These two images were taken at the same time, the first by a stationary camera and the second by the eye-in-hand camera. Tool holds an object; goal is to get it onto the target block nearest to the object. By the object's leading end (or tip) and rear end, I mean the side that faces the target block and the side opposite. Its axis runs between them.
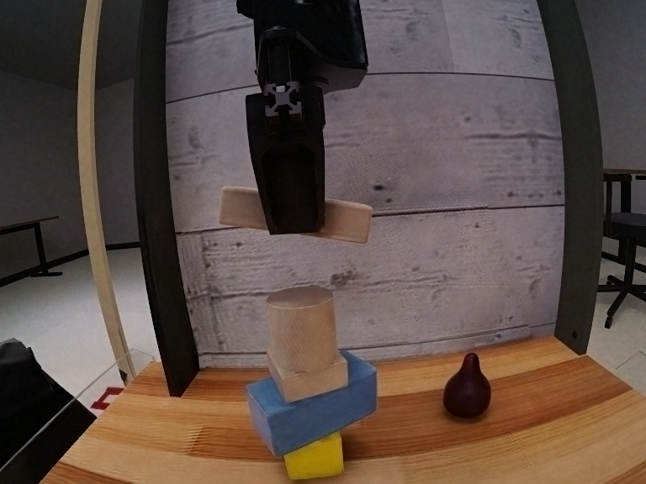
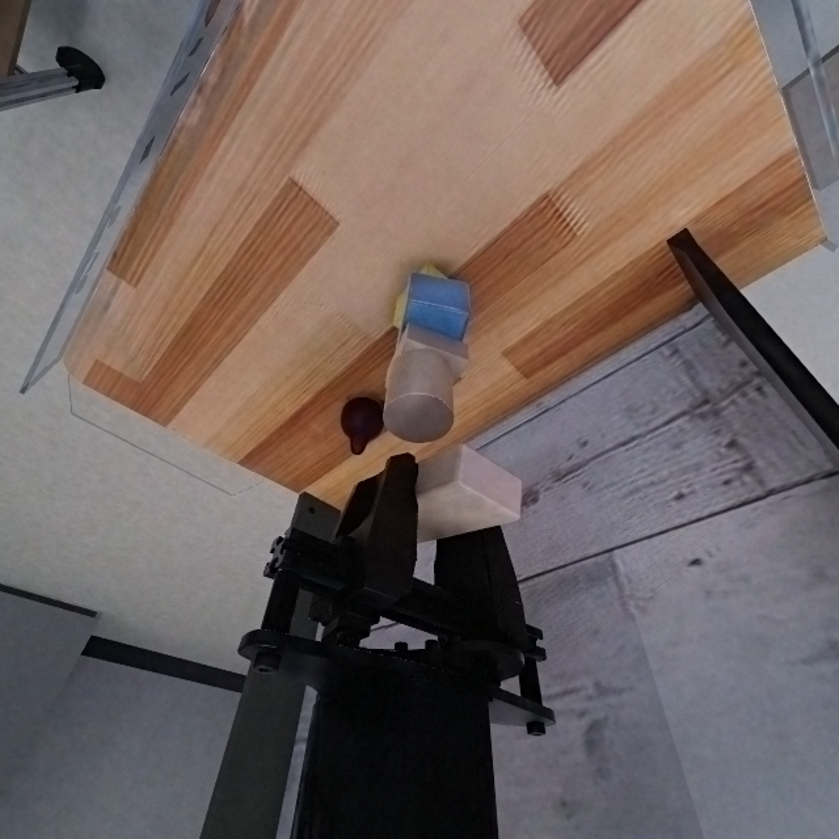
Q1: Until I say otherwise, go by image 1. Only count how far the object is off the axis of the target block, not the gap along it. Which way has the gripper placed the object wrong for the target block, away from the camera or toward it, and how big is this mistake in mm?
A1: Away from the camera, 9 mm.
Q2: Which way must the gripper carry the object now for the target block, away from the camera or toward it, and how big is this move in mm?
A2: Toward the camera, 9 mm.
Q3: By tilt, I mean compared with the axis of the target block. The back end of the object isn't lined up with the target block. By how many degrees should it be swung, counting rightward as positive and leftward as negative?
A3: -13.3°
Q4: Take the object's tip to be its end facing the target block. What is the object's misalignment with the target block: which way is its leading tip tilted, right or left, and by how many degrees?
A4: Left, 13.3 degrees
